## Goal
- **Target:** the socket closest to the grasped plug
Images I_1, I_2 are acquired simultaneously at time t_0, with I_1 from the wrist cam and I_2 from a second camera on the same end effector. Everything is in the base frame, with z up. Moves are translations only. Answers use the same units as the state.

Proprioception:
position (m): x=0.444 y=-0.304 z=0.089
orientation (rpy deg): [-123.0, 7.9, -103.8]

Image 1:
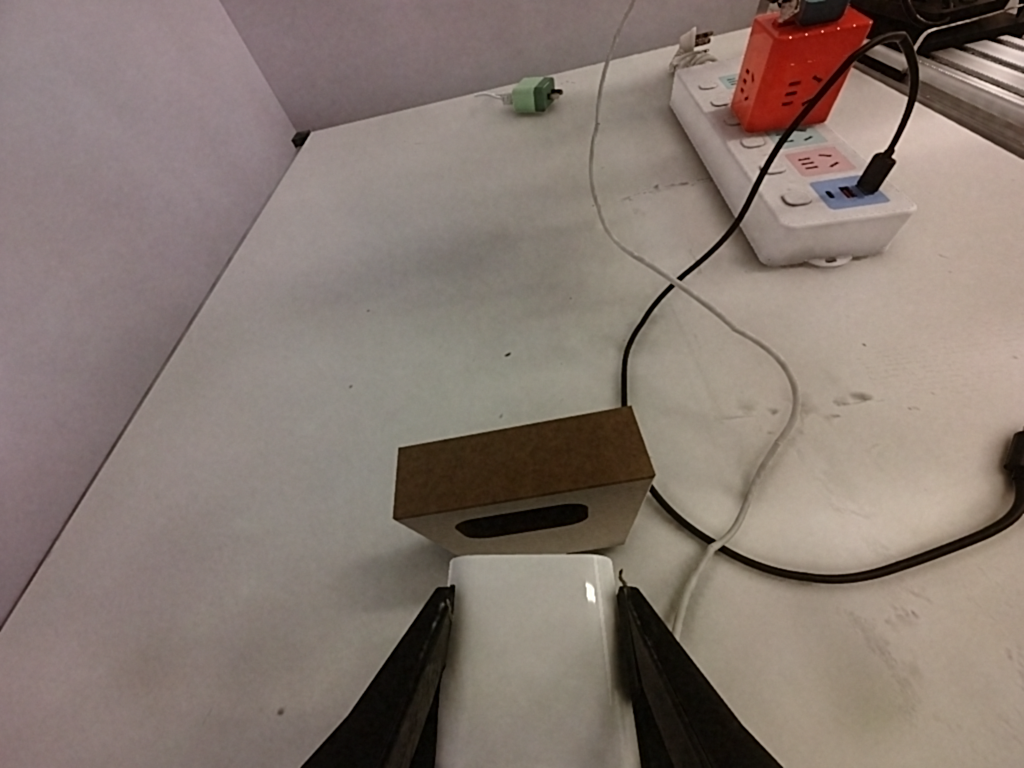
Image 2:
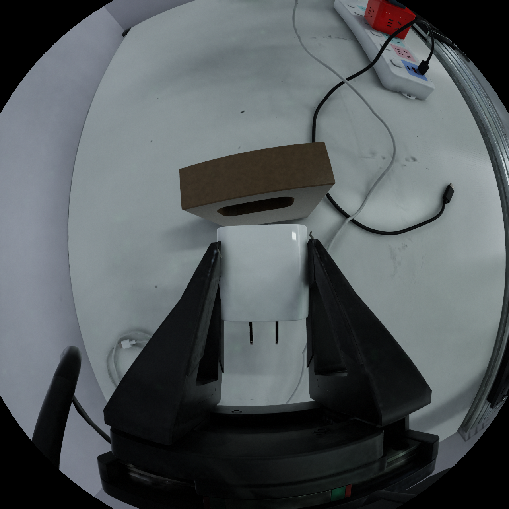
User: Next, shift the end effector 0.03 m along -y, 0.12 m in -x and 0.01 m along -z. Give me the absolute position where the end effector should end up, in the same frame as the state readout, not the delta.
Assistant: x=0.324 y=-0.334 z=0.079
